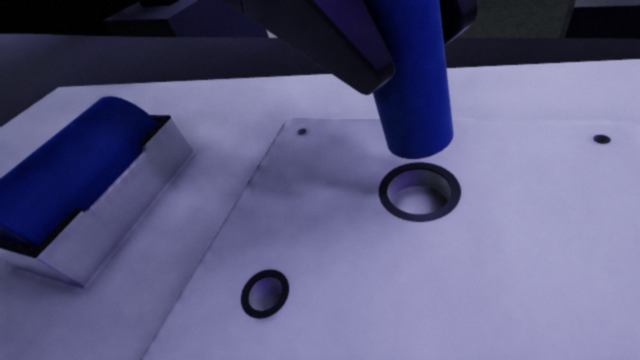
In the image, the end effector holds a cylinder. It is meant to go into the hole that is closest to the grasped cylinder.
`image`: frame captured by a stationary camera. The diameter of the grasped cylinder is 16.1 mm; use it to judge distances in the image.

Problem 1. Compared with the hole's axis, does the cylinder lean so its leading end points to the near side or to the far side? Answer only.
near side

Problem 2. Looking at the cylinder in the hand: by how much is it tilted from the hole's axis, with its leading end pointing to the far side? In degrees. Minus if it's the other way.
-3

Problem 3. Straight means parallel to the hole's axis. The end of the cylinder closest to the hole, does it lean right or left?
It leans right.

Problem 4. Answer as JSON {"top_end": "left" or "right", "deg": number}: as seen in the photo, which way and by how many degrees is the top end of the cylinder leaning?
{"top_end": "left", "deg": 8}

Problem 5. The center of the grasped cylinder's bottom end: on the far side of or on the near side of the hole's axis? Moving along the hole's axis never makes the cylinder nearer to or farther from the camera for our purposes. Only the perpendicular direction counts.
far side

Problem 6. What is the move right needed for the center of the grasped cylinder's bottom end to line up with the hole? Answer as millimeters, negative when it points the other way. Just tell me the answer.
-1

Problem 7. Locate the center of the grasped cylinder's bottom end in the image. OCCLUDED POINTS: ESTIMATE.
(419,139)

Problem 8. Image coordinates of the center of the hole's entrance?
(418,189)

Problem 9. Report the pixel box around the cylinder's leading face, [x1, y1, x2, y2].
[387, 120, 453, 160]

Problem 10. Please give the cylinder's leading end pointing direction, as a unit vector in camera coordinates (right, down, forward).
[0.34, 0.70, 0.62]

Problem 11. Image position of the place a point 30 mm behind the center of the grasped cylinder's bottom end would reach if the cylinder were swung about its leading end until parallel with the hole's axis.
(417,17)

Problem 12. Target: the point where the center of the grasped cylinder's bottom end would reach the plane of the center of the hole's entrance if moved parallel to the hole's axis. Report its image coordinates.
(420,179)
